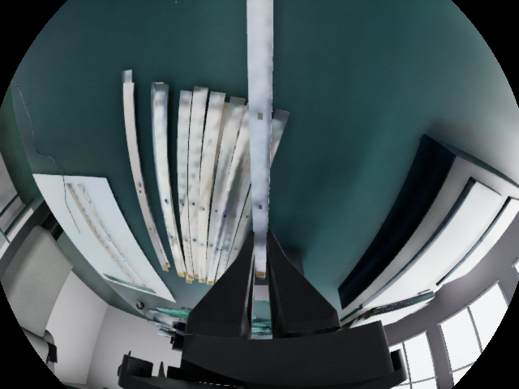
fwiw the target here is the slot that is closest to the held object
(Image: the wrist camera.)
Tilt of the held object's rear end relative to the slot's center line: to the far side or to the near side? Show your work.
Leading end at (260, 277)
50 mm back along its center line: (260, 248)
If it were straight, that would be at (260, 245)
The difference has a component of 3.2 px to the near side
At about 1.09 px/mm, that's 3.2 / 1.09 = 2.9 mm
Its rear end leans asin(2.9 / 50) = 3° that way, so its leading end points to the far side
Answer: near side

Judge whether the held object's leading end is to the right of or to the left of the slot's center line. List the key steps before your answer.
Leading end at (260, 277), slot at (264, 278)
Gap along the axis ≈ 3.8 mm
Pushed straight in, it lands at (260, 278)
Its miss has a component of 4.0 px left
Scale that way ≈ 1.06 px/mm
Offset = 4.0 / 1.06 = 3.8 mm
Answer: left

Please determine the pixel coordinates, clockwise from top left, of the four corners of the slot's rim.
(259, 277), (269, 277), (269, 280), (259, 280)

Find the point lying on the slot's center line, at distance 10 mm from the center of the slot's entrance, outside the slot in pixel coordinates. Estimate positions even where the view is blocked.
(264, 274)

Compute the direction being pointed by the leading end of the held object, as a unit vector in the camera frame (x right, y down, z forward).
[0.00, 0.76, 0.65]
